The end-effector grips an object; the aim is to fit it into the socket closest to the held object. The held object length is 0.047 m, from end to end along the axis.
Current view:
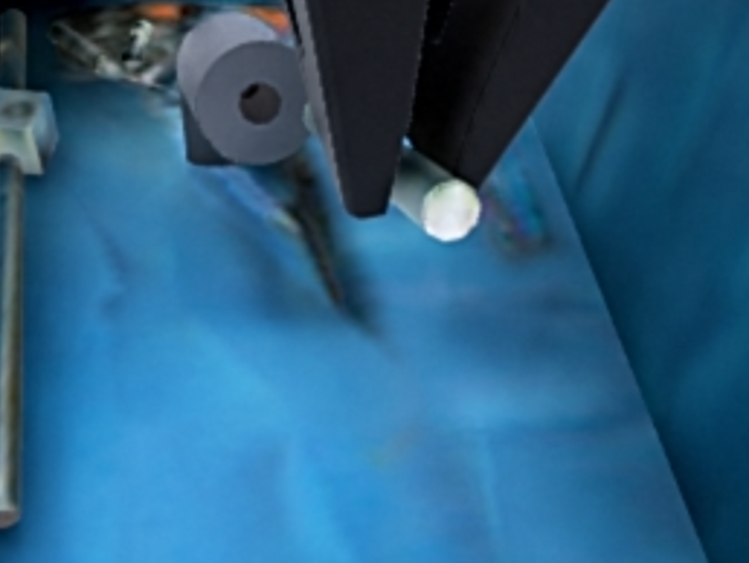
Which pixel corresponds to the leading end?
[322, 114]
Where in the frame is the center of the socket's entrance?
[260, 103]
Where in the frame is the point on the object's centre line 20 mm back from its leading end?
[364, 146]
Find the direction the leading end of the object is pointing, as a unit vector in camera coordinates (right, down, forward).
[-0.19, -0.27, 0.94]
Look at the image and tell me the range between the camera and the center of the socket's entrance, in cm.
14.2 cm
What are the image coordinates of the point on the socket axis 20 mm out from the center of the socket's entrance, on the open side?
[288, 139]
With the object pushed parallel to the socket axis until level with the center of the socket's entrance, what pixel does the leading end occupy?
[291, 84]
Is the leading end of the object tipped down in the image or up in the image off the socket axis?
Down
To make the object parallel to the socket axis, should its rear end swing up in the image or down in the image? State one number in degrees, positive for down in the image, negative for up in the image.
4
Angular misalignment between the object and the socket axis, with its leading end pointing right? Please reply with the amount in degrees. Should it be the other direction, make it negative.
1
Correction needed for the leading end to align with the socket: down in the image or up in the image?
Down
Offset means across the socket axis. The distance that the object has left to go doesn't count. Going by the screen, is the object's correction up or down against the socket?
The correction is down on the screen.
